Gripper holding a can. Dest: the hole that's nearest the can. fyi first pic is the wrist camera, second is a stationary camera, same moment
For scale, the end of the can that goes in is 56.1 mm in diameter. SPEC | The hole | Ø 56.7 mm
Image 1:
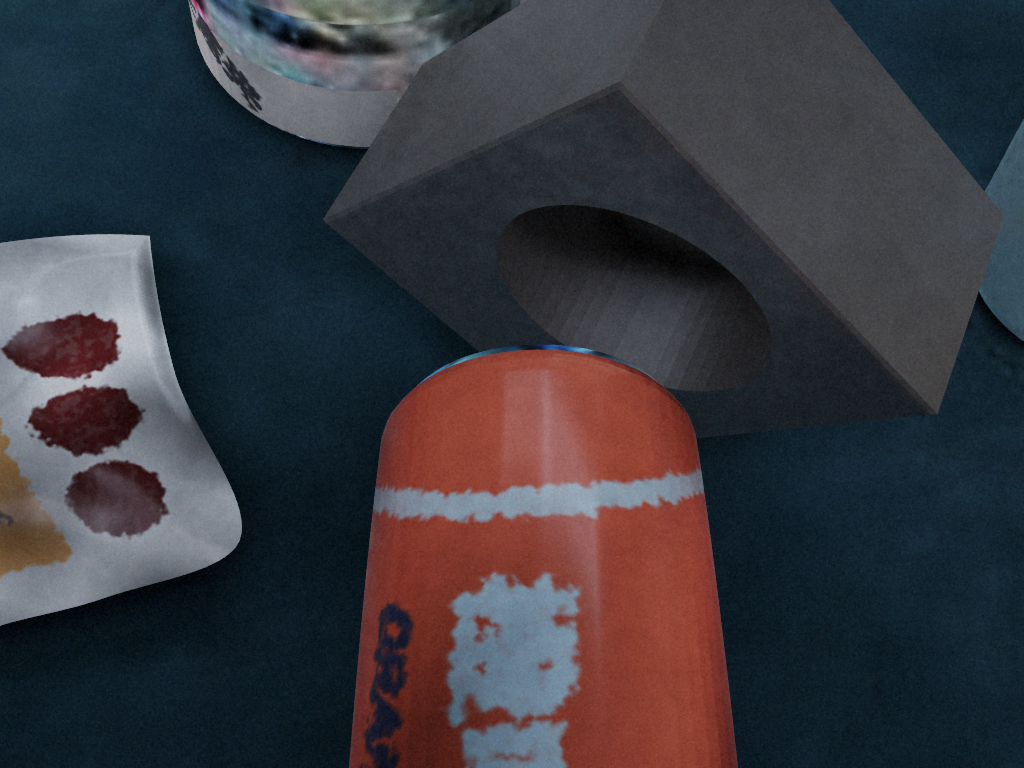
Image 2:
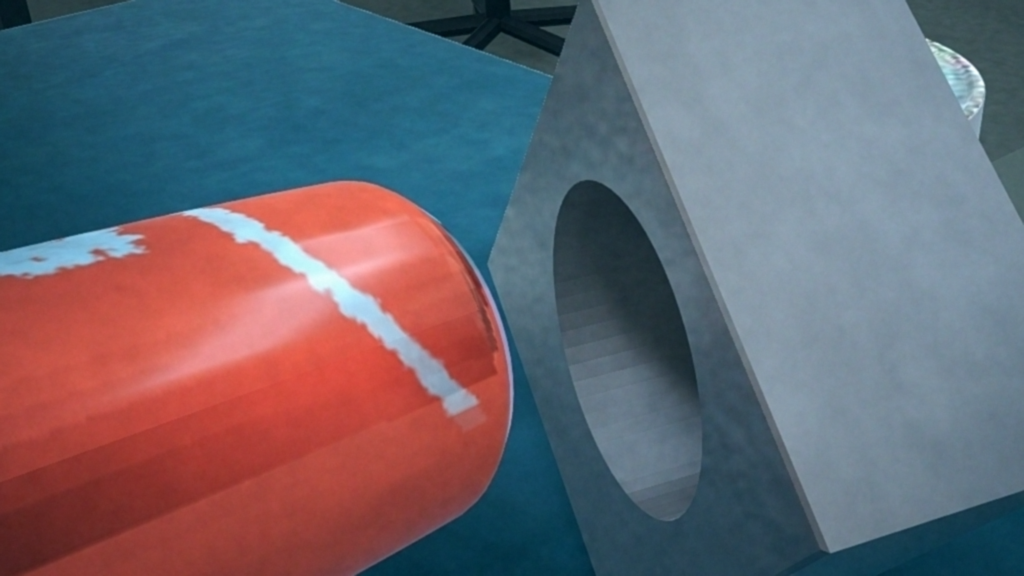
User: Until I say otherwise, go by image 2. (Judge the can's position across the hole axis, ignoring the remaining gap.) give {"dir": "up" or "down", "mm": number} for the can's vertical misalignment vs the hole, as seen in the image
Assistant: {"dir": "up", "mm": 9}
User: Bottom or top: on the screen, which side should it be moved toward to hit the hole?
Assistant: bottom
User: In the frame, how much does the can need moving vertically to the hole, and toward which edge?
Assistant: 9 mm, toward the bottom edge
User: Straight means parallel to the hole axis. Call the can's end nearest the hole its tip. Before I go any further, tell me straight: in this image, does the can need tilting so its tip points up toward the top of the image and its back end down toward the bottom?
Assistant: No
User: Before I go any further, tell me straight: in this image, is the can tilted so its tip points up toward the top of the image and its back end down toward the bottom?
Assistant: Yes
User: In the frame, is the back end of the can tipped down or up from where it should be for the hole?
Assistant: down
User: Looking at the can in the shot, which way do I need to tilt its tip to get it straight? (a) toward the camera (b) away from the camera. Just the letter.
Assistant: a
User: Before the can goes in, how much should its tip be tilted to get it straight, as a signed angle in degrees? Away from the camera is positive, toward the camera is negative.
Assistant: -25°
